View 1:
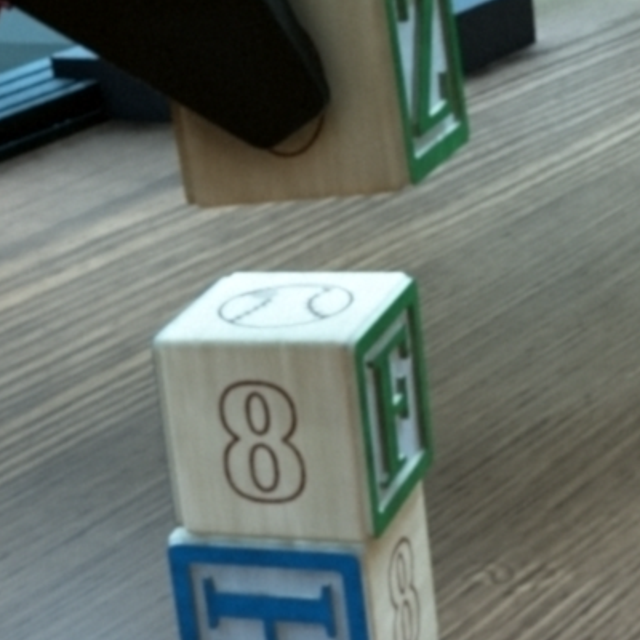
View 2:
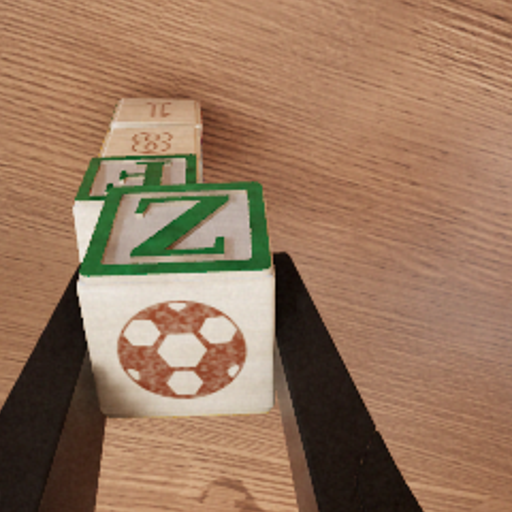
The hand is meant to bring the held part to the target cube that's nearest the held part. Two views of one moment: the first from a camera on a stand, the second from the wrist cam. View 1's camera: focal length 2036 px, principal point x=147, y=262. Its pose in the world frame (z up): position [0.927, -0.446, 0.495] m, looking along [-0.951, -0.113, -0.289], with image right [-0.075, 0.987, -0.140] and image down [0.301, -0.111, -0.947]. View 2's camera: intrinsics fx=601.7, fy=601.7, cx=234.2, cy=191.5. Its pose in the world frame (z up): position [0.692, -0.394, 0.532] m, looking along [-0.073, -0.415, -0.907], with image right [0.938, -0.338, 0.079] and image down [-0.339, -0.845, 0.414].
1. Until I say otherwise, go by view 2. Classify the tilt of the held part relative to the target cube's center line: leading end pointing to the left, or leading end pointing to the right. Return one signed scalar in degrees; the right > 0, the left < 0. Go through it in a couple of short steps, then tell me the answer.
Leading end at x=190, y=248
20 mm back along its center line: x=185, y=312
If it were straight, that would be at x=192, y=307
The difference has a component of 6.7 px to the left
At about 5.85 px/mm, that's 6.7 / 5.85 = 1.1 mm
Its rear end leans asin(1.1 / 20) = 3° that way, so its leading end points to the right
Final answer: 3
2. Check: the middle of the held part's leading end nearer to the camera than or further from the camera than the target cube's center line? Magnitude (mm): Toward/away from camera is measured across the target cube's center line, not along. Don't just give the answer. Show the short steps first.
View 2: leading end at x=190, y=248, target cube at x=140, y=255
View 1: leading end at x=332, y=175, target cube at x=285, y=303
Let g be the gap along the axis, d the offset away from view 2's camera, and s the offset to the right in view 2
s ≈ 10.9 mm
In view 2 it looks -2.4 mm out along the axis: 0.51 g + 0.86 d - 0.06 s = -2.4
In view 1 it looks 15.6 mm out along the axis: 0.95 g + 0.15 d - 0.28 s = 15.6
Solving: g = 22.0 mm, d = -15.1 mm
Final answer: Nearer, 15.1 mm
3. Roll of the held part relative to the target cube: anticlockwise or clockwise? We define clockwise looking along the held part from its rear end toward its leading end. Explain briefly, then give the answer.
Across its leading end, its midline runs from x=117, y=251 to x=264, y=245
Matched to the target cube, that would run from x=117, y=249 to x=264, y=247
So it's rolled about 2° anticlockwise
Final answer: Anticlockwise
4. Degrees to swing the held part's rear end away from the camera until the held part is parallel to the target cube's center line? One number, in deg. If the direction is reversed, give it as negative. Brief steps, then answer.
If it were straight, the held part would be seen about 30° from end-on
It's seen about 33° from end-on
Its rear end leans 33 - 30 = 3° further from the camera, so its leading end points nearer to the camera
Final answer: -3
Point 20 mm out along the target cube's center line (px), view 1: x=268, y=166
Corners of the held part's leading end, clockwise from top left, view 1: x=186, y=211, x=264, y=161, x=471, y=141, x=412, y=192
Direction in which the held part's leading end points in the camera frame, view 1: [0.17, 0.96, 0.21]
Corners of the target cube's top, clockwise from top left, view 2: x=70, y=202, x=200, y=196, x=203, y=303, x=85, y=309
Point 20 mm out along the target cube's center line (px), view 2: x=134, y=303
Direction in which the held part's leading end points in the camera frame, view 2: [-0.02, -0.47, 0.88]
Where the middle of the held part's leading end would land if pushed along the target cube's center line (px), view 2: x=189, y=201
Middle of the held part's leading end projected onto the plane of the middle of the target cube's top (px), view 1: x=351, y=335
